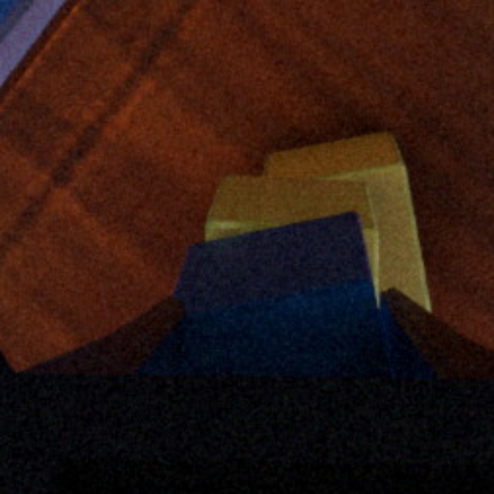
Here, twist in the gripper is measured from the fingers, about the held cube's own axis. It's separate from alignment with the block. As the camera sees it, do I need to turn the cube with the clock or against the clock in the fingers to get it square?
with
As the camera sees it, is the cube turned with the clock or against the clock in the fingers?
against
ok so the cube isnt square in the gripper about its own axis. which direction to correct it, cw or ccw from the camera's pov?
cw
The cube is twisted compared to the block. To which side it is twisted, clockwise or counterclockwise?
Counterclockwise
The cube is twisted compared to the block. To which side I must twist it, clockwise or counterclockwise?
Clockwise
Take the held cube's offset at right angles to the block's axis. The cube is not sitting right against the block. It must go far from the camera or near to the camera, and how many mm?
Far from the camera, by 0.6 mm.
